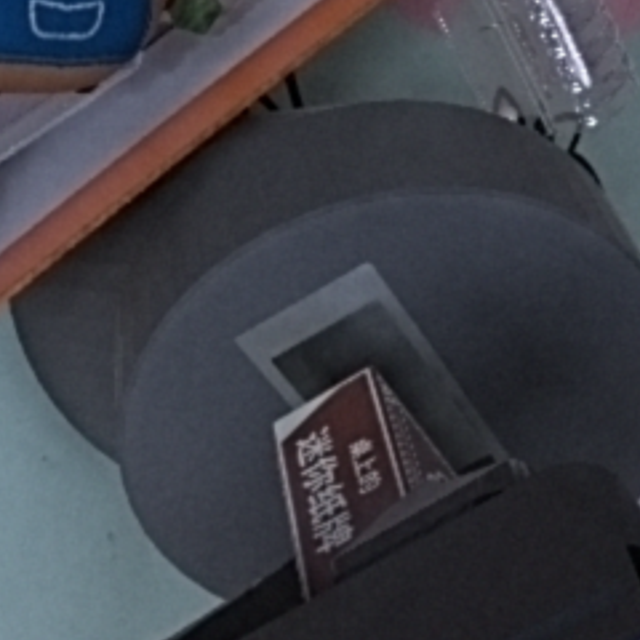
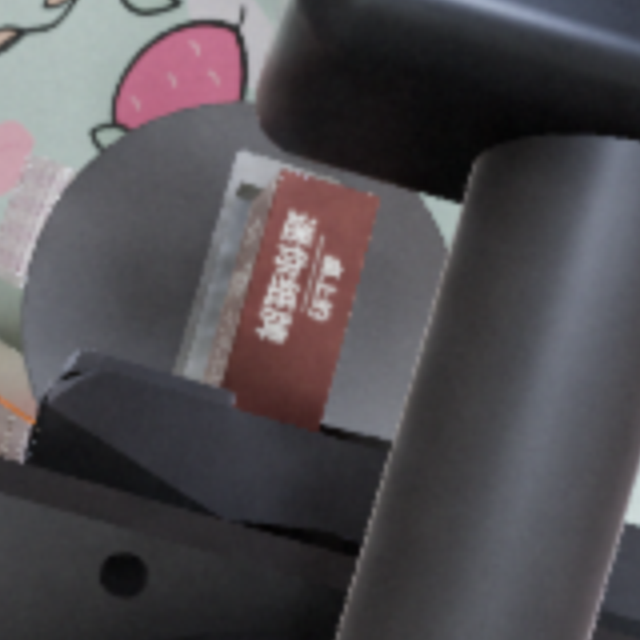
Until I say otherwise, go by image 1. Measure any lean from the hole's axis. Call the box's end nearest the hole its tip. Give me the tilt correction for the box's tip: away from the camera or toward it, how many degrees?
Toward the camera, 1.9°

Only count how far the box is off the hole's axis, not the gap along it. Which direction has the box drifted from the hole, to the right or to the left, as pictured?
It has drifted to the left.

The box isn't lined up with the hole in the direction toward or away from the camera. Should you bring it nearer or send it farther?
Farther

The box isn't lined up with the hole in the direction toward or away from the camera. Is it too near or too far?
Too near
